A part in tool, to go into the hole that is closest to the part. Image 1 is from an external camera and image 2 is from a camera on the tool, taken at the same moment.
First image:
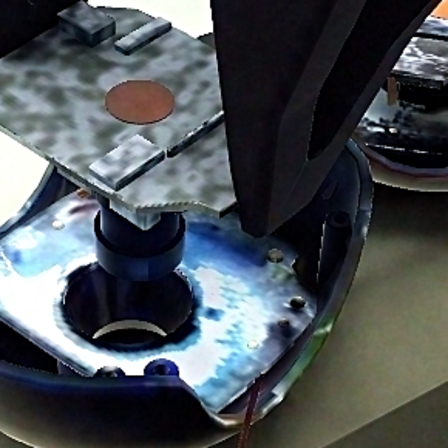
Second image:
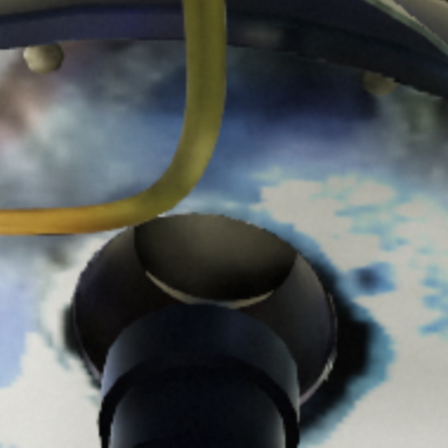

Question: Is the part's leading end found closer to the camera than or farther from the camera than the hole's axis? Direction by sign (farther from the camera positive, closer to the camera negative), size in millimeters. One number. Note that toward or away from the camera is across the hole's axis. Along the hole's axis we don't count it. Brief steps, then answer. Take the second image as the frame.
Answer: The second image: leading end at (200, 377), hole at (202, 327)
The first image: leading end at (139, 250), hole at (128, 297)
Let g be the gap along the axis, d the offset away from the second image's camera, and s the offset to the right in the second image
s ≈ 0.4 mm
In the second image it looks 4.0 mm out along the axis: 0.6 g + 0.8 d = 4.0
In the first image it looks 8.3 mm out along the axis: 0.72 g - 0.46 d - 0.51 s = 8.3
Solving: g = 10.1 mm, d = -2.6 mm
So: -2.6
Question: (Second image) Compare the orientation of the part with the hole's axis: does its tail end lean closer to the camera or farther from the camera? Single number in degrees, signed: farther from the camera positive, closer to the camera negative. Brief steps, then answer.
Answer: If it were straight, the part would be seen about 39° from end-on
It's seen about 41° from end-on
Its tail end leans 41 - 39 = 2° farther from the camera, so its leading end points closer to the camera
So: 2
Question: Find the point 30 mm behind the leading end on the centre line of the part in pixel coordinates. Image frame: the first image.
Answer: (139, 118)
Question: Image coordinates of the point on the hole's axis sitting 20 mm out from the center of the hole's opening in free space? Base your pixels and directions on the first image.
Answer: (126, 213)
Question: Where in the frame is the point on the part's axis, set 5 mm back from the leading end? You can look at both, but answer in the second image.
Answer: (198, 419)
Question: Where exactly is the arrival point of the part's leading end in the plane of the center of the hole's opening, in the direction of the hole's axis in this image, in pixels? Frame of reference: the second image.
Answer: (210, 304)
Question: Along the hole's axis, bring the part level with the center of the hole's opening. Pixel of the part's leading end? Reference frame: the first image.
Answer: (140, 291)
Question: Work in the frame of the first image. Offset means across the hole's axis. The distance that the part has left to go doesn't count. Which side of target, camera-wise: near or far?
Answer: Far.
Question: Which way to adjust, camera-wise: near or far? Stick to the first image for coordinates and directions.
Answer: Near.
